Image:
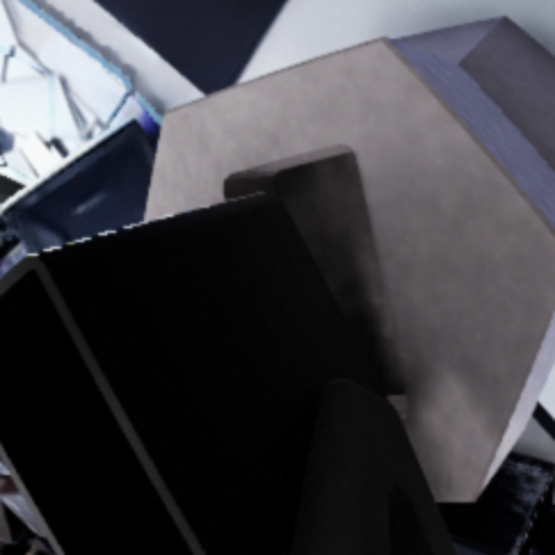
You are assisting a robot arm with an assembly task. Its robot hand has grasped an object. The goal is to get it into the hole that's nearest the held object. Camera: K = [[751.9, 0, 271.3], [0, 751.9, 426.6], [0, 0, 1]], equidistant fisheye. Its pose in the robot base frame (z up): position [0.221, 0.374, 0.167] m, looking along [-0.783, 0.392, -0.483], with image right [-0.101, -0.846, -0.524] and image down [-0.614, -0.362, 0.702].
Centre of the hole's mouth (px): (313, 293)
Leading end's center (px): (286, 333)
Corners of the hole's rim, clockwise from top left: (219, 177), (352, 140), (410, 420), (278, 428)
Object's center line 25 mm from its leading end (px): (200, 385)
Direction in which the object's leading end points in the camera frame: [0.48, -0.38, 0.79]
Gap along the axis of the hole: 3.0 mm
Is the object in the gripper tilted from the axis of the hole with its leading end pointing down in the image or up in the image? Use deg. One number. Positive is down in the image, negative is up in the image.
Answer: -4
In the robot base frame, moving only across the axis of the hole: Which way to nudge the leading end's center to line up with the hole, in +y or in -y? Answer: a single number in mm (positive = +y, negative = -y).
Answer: -2.0
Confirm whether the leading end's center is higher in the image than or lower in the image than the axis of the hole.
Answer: Lower
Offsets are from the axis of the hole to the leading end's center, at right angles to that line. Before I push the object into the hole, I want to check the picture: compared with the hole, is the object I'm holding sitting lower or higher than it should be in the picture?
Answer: lower
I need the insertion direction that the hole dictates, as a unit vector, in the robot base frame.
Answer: [-0.48, 0.00, -0.88]
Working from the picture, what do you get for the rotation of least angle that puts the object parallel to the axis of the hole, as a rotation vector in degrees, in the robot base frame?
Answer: [-2, 3, 1]
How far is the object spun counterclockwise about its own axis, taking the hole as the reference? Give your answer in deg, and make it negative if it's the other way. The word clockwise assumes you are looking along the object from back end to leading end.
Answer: +16
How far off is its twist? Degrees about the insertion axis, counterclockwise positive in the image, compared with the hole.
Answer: +16
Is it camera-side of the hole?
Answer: No.
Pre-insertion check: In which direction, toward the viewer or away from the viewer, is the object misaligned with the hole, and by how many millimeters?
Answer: Away from the viewer, 5.8 mm
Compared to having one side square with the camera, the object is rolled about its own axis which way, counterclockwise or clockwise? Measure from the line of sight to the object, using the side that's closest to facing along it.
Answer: Clockwise
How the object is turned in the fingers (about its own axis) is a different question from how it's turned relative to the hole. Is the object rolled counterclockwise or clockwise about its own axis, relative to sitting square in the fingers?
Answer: Counterclockwise
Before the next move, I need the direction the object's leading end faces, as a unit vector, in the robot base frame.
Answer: [-0.44, 0.05, -0.90]
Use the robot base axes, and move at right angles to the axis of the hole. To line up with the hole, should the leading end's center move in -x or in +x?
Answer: +x
